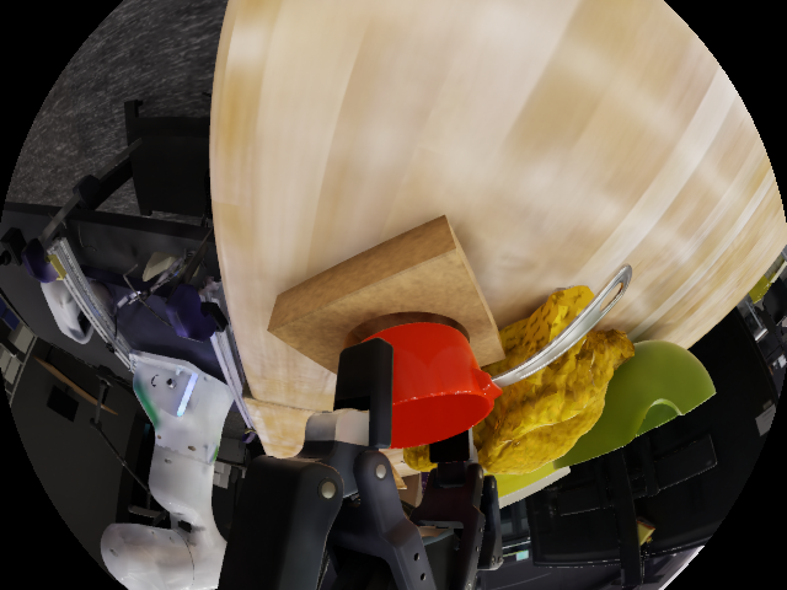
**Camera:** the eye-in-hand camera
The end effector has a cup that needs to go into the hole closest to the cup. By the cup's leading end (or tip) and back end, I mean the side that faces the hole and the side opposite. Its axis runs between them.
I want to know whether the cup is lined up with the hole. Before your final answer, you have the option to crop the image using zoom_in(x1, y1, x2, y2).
zoom_in(310, 250, 550, 490)
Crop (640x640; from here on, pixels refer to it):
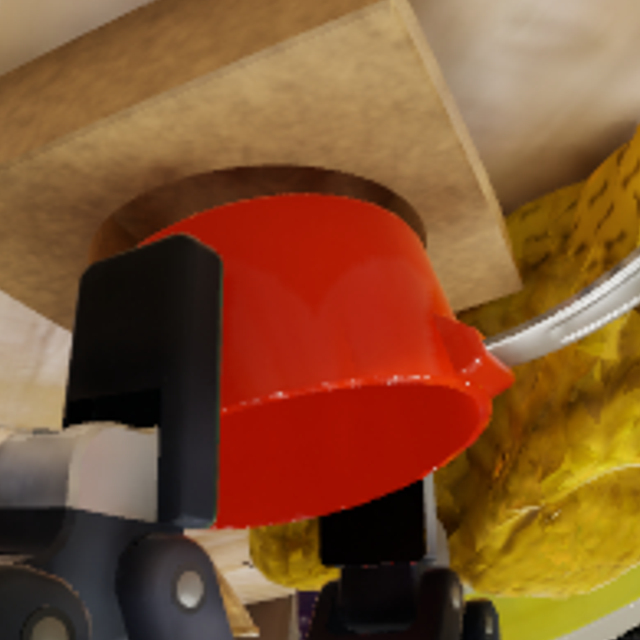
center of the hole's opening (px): (258, 269)
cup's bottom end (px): (261, 300)
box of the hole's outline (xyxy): [88, 164, 426, 339]
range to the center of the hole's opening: 13.5 cm
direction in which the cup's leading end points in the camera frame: [-0.16, -0.67, 0.72]
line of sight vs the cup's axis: 58°
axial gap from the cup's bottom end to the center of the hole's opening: 6.3 mm
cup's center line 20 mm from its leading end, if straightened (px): (268, 405)
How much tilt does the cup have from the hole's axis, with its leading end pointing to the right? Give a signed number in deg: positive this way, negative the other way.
-7
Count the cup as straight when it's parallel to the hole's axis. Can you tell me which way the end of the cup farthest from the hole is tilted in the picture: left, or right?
Right
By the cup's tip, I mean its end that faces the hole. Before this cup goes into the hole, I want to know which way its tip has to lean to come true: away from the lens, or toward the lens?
Toward the lens
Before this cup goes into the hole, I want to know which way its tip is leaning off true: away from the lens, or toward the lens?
Away from the lens
